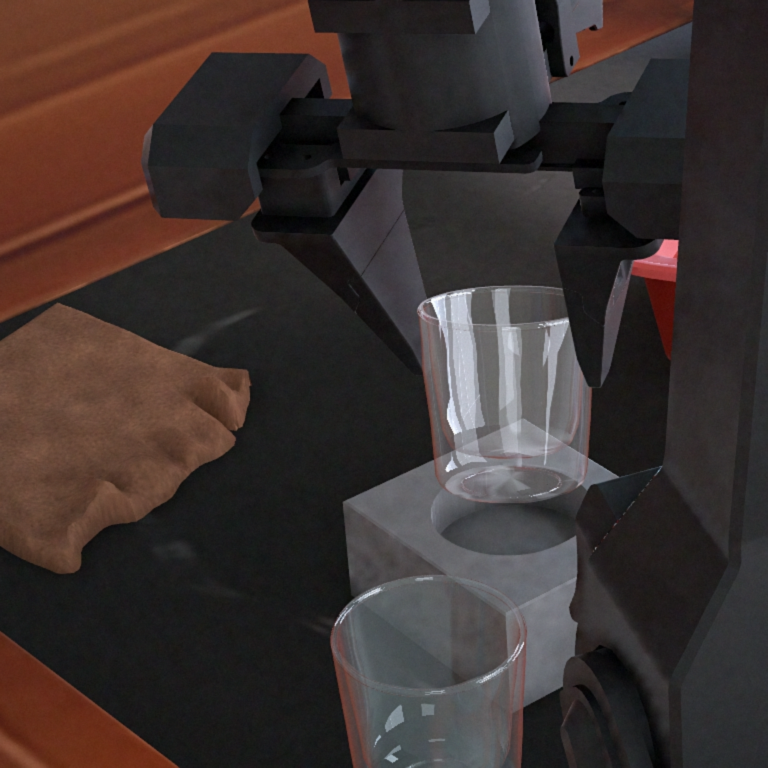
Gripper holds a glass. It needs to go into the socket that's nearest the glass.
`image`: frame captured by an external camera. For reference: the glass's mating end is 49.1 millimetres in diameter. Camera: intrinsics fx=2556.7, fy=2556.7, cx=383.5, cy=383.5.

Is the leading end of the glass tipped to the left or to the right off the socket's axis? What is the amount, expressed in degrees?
Left, 1 degree

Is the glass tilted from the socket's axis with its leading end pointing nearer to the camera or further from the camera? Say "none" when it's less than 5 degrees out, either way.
Nearer

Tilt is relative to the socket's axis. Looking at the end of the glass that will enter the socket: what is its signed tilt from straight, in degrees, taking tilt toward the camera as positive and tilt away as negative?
16°

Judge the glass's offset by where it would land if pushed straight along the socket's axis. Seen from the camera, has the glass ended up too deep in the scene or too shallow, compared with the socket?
Too deep

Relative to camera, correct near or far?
Near

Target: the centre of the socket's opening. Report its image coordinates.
[511, 509]

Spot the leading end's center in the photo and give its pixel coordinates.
[511, 484]

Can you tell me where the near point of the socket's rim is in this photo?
[513, 556]

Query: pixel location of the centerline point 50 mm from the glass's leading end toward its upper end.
[507, 330]

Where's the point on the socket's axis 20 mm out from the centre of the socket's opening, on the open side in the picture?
[508, 456]

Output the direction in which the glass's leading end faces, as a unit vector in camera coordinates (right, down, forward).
[0.04, 0.97, 0.25]

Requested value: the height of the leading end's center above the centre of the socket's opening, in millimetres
8.4 mm

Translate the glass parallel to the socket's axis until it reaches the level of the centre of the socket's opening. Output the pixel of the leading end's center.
[512, 507]

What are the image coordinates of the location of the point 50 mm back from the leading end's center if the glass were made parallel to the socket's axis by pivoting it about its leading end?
[504, 347]
